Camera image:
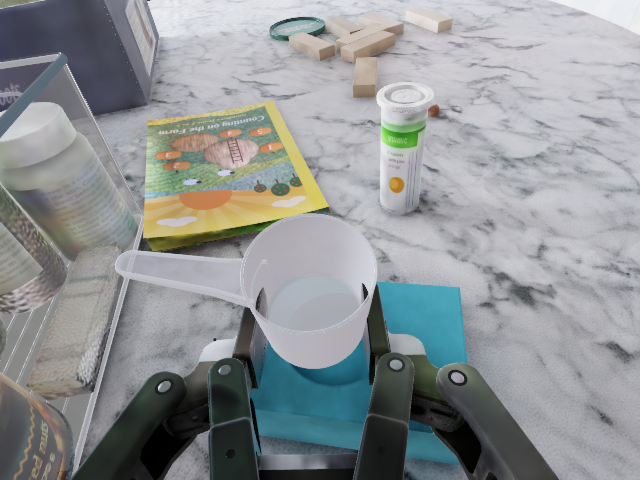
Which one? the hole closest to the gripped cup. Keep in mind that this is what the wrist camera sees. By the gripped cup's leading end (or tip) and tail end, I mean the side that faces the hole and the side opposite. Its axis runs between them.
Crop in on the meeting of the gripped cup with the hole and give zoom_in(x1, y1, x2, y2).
zoom_in(170, 200, 450, 480)
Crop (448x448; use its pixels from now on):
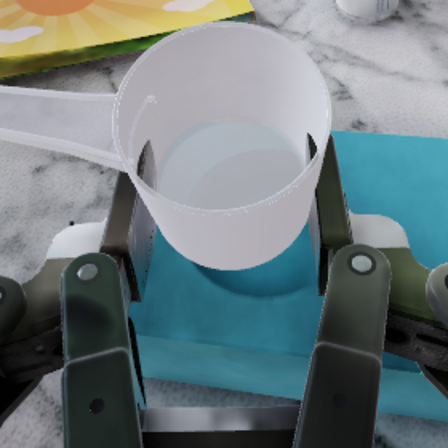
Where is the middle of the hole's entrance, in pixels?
(264, 216)
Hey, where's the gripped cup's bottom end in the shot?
(232, 189)
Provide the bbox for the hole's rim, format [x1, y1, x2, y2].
[181, 149, 349, 296]
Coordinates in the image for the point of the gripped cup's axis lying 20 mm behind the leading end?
(228, 160)
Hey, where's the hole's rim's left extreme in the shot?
(181, 229)
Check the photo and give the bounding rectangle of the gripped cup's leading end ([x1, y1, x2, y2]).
[152, 118, 312, 271]
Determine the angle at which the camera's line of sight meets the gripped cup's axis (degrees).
21
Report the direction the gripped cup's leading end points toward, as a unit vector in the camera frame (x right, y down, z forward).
[0.04, 0.53, 0.85]
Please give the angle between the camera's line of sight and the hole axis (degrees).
31
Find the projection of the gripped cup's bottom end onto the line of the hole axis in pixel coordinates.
(261, 185)
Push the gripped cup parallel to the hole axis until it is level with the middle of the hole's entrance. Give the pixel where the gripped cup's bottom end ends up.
(237, 220)
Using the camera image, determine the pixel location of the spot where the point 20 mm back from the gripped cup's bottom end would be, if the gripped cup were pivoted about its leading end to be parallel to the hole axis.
(224, 145)
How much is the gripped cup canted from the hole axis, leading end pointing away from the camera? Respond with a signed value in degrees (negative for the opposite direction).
13
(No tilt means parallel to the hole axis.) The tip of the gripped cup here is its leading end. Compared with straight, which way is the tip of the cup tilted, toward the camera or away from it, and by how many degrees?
Away from the camera, 13°
